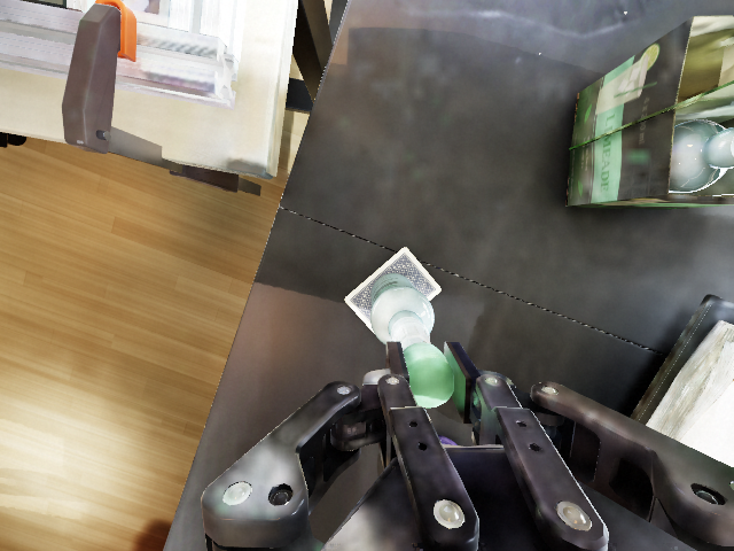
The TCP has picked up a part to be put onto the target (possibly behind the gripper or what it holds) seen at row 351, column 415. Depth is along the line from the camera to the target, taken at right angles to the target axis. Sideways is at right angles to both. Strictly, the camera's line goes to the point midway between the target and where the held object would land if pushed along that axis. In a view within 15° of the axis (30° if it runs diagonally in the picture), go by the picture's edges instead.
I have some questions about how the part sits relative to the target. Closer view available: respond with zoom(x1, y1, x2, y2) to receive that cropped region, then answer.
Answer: zoom(360, 310, 480, 430)
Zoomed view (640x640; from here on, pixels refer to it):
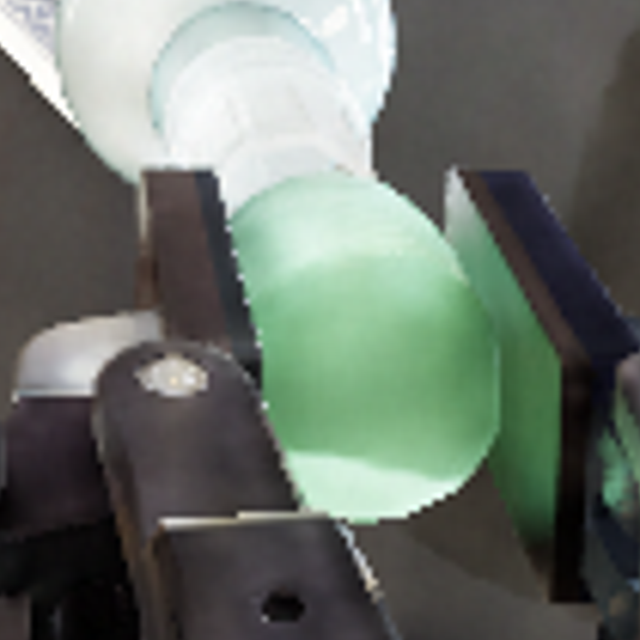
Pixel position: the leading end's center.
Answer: (323, 291)
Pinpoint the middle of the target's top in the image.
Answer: (291, 219)
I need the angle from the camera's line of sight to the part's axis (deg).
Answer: 23
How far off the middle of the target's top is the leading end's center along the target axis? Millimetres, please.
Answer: 14.3 mm
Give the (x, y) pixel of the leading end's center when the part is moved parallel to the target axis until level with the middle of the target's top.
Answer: (300, 234)
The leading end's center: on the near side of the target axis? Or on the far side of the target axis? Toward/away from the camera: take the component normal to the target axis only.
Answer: far side
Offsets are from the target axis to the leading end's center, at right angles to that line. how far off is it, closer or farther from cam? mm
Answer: farther, 2.0 mm
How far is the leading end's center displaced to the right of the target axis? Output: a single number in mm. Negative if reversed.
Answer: 0.3
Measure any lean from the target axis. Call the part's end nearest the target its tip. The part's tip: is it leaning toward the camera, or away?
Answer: away
